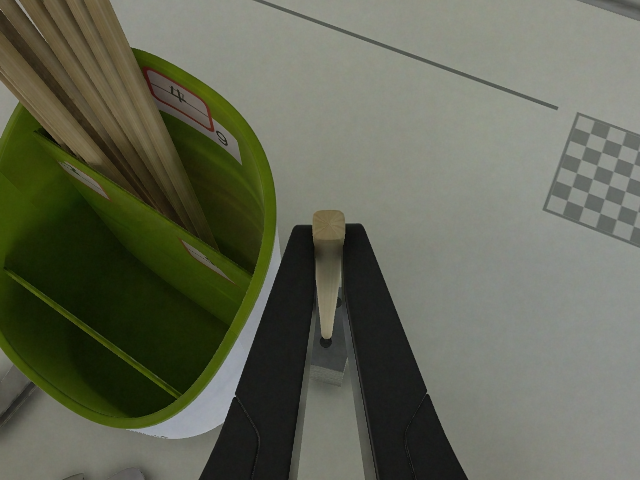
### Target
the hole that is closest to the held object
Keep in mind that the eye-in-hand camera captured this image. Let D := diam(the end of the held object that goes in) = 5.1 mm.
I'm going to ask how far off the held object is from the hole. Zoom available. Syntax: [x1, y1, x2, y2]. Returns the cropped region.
[290, 280, 390, 380]
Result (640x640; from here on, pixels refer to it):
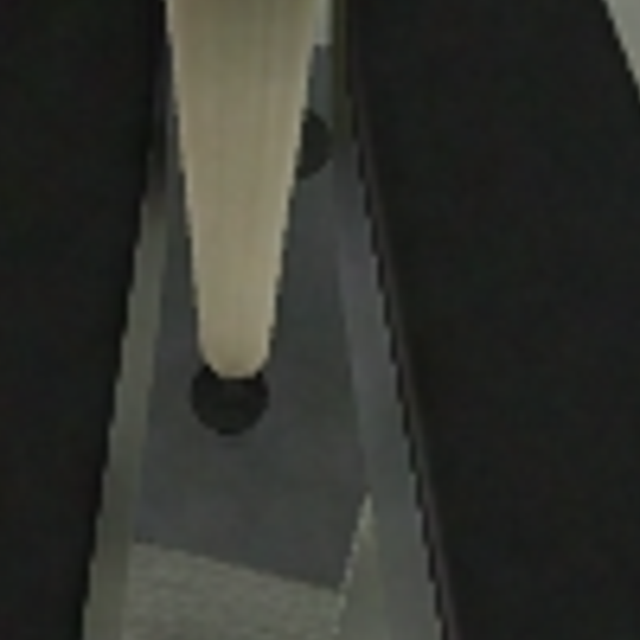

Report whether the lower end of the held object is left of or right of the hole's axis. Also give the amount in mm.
0.4 mm right

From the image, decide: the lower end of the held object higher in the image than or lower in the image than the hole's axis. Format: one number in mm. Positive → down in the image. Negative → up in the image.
-2.8

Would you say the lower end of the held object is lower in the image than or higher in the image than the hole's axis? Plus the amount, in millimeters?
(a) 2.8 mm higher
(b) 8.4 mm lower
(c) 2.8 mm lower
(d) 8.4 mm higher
a

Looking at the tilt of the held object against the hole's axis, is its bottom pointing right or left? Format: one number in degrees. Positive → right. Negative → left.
1

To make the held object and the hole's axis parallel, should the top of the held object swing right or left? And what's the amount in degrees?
1° right

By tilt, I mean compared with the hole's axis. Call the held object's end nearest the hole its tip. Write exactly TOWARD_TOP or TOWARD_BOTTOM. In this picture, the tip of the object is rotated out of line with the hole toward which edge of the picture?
TOWARD_TOP
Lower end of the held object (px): (235, 344)
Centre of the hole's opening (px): (228, 394)
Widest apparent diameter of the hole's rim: 79 px
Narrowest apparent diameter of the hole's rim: 78 px
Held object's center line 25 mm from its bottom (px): (235, 309)
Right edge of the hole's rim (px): (268, 394)
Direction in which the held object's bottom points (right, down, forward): [0.01, 0.24, 0.97]
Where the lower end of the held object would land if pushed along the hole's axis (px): (234, 358)
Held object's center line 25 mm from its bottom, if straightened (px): (239, 262)
